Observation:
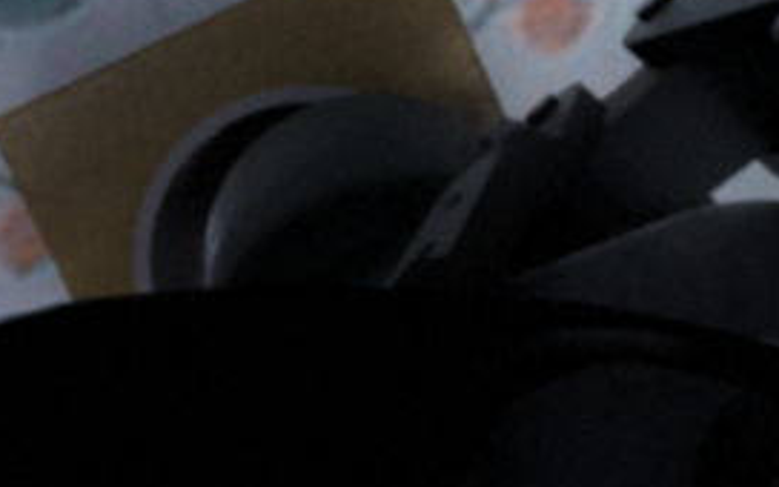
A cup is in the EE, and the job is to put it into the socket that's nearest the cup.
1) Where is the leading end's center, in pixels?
(372, 258)
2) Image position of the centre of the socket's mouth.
(310, 264)
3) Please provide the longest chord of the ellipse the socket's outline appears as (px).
327
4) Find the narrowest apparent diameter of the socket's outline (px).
316
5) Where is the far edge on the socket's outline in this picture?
(308, 421)
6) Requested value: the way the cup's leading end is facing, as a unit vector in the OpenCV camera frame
[-0.02, -0.14, 0.99]
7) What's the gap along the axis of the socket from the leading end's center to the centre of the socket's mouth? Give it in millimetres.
5.3 mm
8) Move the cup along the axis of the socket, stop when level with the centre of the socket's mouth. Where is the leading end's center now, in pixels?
(371, 251)
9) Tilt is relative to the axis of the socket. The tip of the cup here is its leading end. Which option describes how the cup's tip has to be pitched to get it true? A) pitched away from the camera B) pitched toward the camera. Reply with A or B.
A
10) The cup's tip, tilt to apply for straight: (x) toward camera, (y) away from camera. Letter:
y
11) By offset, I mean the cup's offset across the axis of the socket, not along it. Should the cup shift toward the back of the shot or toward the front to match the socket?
Toward the back
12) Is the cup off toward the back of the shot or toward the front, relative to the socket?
Toward the front
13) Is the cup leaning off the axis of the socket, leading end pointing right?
no
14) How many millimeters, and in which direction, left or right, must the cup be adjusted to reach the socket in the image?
14.7 mm, left
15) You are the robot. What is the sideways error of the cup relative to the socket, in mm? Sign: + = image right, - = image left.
+14.7 mm
